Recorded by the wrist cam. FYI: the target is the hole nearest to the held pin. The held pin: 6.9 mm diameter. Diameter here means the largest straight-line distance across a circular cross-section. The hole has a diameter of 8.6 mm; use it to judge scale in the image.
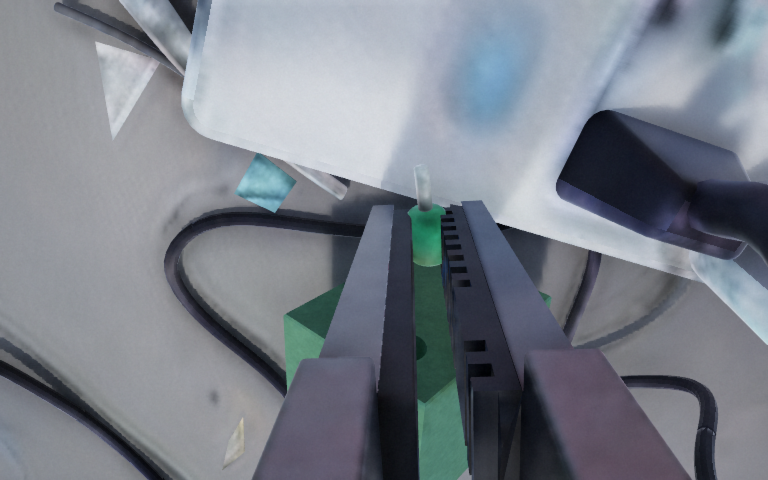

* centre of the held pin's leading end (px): (430, 258)
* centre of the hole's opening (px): (403, 346)
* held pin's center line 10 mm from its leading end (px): (425, 204)
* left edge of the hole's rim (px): (380, 344)
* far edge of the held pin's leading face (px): (431, 248)
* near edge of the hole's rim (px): (402, 362)
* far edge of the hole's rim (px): (405, 332)
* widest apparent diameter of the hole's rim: 46 px
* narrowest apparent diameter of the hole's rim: 29 px
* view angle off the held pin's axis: 61°
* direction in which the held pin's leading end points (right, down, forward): [0.13, 0.88, 0.45]
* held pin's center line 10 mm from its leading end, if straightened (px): (435, 204)
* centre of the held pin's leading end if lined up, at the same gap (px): (410, 257)

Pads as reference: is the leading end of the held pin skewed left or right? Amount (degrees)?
4° right

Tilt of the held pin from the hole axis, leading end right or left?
right

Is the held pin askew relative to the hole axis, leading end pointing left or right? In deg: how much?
10° right

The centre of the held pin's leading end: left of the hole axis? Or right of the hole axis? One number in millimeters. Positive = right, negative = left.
3.4

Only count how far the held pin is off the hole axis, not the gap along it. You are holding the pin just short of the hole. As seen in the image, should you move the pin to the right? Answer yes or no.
No
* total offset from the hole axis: 3.4 mm
